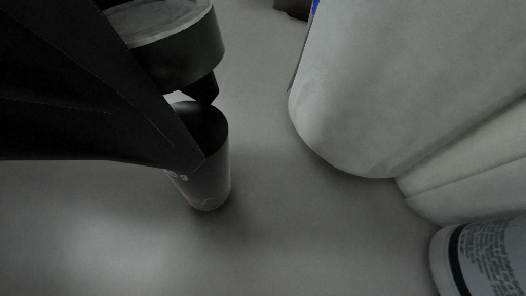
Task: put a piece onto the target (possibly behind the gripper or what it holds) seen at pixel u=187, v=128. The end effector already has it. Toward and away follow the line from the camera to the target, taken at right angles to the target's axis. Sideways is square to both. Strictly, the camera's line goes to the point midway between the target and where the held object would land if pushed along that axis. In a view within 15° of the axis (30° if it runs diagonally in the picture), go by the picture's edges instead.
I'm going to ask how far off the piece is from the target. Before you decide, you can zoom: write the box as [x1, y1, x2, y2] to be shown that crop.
[50, 0, 270, 220]
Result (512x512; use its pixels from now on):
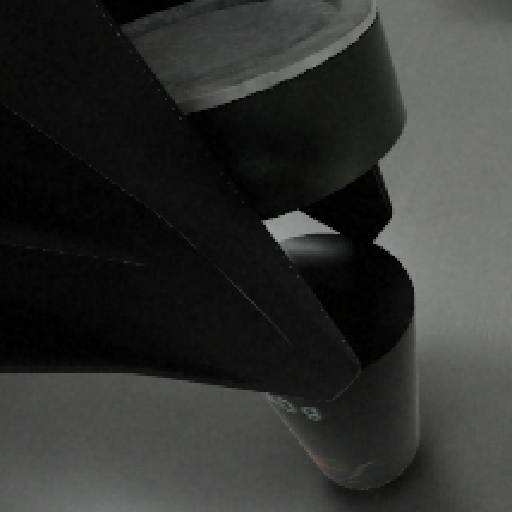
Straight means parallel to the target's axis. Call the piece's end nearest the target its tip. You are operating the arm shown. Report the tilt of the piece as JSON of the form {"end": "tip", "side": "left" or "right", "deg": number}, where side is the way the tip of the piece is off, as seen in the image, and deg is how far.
{"end": "tip", "side": "right", "deg": 11}
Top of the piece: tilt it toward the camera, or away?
Toward
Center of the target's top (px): (320, 298)
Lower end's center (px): (267, 141)
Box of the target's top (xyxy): [215, 233, 414, 382]
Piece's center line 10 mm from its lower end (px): (222, 61)
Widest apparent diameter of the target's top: 200 px
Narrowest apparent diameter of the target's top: 147 px
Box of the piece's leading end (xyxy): [118, 78, 406, 233]
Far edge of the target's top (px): (298, 235)
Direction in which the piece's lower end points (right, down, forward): [0.12, 0.59, 0.80]
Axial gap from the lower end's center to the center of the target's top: 36.3 mm
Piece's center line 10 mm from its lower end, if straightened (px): (241, 64)
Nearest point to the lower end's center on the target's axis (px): (265, 141)
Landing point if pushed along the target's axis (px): (322, 298)
